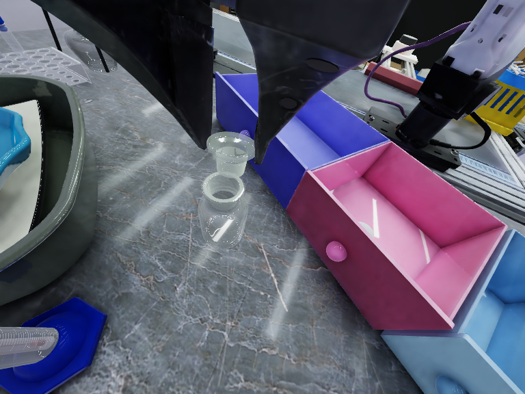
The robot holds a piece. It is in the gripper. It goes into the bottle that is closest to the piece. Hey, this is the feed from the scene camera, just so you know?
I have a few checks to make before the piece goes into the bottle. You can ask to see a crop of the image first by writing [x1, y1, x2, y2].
[180, 100, 290, 210]
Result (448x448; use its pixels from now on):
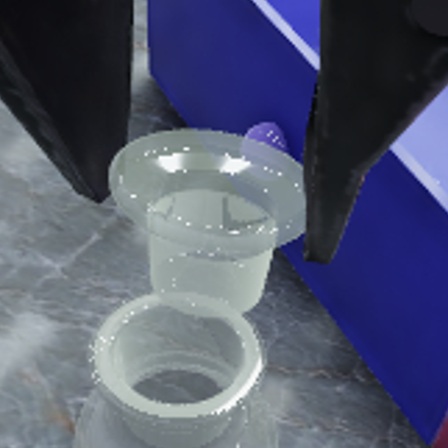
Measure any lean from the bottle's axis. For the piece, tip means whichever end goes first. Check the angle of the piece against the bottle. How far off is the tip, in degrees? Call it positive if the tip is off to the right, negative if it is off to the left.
-2.2°
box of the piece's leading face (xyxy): [150, 251, 262, 318]
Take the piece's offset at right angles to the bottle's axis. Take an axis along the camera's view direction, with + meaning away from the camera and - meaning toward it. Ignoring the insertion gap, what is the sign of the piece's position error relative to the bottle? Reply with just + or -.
+
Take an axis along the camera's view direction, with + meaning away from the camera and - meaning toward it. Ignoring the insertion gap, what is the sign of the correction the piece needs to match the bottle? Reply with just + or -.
-
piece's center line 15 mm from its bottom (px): (213, 218)
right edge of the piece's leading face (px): (262, 288)
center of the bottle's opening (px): (178, 350)
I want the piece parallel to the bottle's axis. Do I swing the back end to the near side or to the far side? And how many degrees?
9.3° to the near side
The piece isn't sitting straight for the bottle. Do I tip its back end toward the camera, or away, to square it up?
Toward
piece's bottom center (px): (207, 283)
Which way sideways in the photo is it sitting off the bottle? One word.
right
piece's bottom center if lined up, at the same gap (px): (178, 336)
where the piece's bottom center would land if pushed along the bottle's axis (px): (206, 297)
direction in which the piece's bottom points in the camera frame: [-0.20, 0.71, 0.68]
